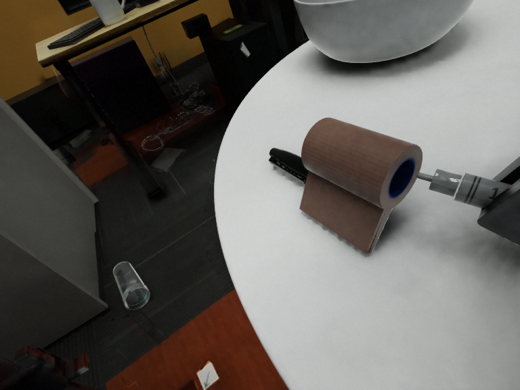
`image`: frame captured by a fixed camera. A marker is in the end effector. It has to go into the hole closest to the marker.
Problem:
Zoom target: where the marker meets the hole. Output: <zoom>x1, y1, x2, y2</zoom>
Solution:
<zoom>350, 70, 520, 240</zoom>
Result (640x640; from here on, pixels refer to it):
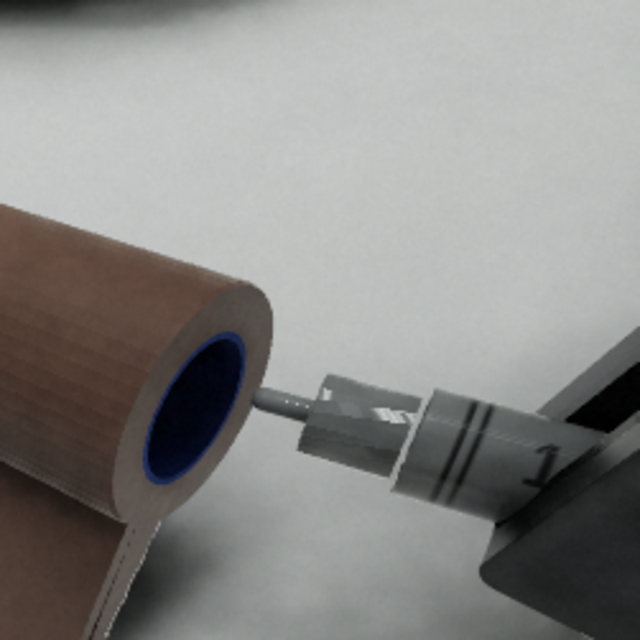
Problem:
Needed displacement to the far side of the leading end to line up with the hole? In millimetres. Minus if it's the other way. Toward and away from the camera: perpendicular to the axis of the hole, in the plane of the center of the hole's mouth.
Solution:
-3
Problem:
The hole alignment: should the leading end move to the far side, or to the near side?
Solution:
Near side
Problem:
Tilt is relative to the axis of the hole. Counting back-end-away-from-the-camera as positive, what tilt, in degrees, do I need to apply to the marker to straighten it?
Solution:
-14 degrees
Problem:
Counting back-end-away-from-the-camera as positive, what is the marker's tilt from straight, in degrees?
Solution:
14 degrees
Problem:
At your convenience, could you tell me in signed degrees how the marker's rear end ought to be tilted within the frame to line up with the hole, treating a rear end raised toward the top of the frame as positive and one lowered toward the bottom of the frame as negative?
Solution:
-6°
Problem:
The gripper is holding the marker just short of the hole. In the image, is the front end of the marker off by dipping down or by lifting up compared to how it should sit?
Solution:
down
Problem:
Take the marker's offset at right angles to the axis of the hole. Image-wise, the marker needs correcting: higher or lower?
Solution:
Lower
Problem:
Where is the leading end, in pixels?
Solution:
[251, 395]
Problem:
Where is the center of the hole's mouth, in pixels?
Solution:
[195, 410]
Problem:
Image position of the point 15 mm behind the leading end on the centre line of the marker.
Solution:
[395, 436]
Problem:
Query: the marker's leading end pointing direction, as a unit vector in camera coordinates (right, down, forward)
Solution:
[-0.79, -0.34, 0.52]
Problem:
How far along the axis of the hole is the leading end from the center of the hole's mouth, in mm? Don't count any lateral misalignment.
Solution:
4 mm
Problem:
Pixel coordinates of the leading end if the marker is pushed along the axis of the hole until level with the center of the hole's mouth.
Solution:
[219, 383]
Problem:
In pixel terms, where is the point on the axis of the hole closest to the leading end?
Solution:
[226, 423]
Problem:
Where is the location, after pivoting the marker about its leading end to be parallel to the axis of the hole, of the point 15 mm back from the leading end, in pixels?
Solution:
[383, 447]
